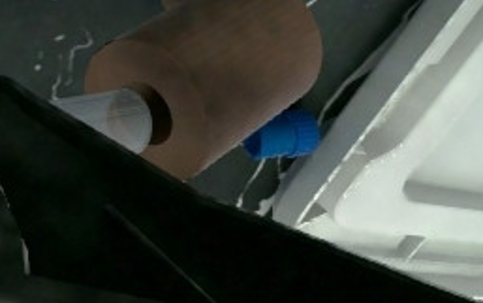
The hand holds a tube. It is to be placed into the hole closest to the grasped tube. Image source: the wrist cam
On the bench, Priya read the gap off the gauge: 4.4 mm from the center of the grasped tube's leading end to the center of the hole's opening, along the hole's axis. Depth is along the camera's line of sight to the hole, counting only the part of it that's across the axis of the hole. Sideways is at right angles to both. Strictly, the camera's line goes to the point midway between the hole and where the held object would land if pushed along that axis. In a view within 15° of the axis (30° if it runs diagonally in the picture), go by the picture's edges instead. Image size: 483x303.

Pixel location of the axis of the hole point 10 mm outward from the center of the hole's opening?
(109, 135)
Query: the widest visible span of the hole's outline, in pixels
70
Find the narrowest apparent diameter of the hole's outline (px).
48
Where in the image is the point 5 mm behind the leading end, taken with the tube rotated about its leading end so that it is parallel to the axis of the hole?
(110, 133)
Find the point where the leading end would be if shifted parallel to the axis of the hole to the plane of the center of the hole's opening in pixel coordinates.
(141, 112)
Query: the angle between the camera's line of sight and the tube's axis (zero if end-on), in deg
45
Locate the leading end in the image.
(127, 122)
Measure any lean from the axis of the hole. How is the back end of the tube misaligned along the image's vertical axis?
Tilted up
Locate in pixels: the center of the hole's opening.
(143, 113)
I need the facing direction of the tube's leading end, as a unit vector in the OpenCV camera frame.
[0.75, -0.13, 0.65]
